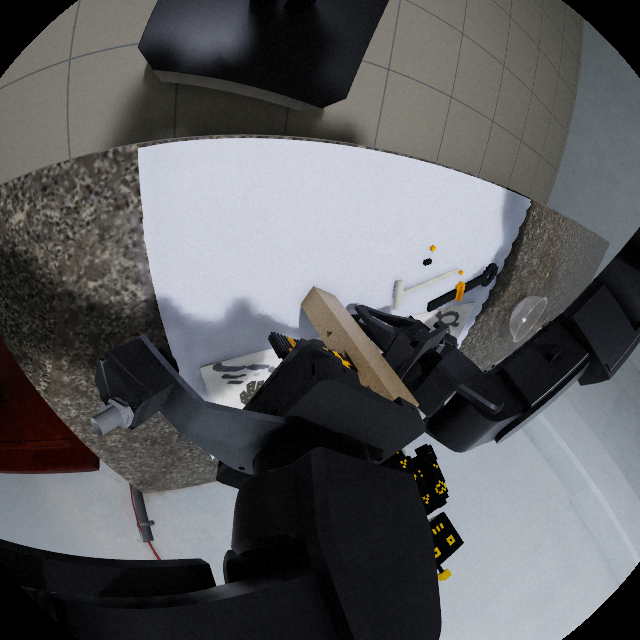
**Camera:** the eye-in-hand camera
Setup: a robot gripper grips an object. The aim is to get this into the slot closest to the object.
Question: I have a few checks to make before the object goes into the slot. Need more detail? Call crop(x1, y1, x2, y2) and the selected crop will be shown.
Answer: crop(260, 310, 380, 430)
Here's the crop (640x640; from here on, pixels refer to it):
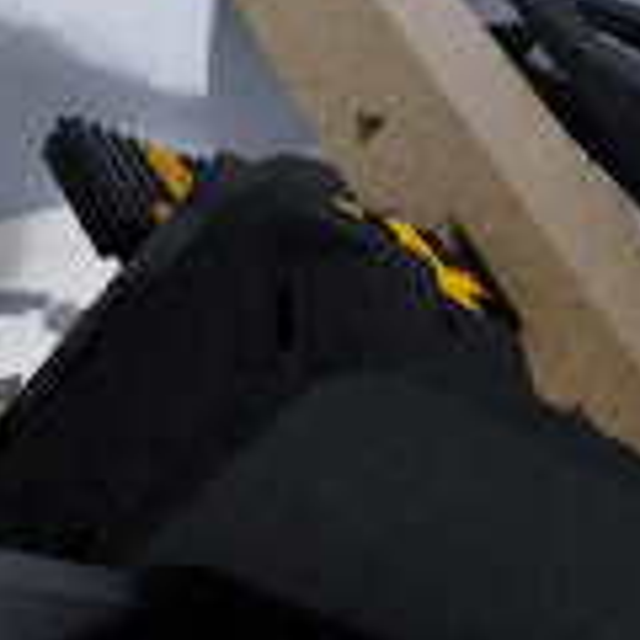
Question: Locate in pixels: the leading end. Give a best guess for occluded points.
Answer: (460, 290)
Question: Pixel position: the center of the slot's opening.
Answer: (472, 288)
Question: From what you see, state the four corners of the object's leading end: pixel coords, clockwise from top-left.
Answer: (436, 232), (510, 319), (485, 351), (413, 263)
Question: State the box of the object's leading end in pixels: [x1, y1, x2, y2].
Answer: [413, 232, 510, 351]
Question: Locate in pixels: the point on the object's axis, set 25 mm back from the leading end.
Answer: (355, 261)
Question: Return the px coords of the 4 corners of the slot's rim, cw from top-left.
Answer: (454, 218), (526, 325), (491, 362), (423, 255)
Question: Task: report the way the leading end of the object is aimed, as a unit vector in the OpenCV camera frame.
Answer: [0.70, 0.29, 0.65]
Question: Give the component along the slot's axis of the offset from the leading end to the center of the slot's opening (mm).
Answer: 2.9
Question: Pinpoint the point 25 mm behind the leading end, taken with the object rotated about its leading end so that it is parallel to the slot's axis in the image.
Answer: (352, 268)
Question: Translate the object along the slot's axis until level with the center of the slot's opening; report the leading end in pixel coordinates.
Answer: (471, 292)
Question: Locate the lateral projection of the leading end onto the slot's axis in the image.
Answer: (461, 286)
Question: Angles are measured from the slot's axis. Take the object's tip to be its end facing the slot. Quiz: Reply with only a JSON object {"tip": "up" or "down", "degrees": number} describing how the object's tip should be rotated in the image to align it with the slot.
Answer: {"tip": "up", "degrees": 2.6}
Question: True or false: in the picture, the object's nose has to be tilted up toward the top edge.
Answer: True
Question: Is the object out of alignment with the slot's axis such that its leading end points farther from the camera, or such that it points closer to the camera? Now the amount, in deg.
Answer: 0.8° farther
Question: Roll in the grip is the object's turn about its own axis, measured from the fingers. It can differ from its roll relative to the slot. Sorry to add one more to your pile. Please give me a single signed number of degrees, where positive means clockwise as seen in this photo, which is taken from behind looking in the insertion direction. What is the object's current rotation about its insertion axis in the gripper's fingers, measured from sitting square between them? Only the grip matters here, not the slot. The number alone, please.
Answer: -9.7
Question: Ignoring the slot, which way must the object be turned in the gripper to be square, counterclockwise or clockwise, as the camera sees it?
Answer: It must be turned clockwise in the gripper.
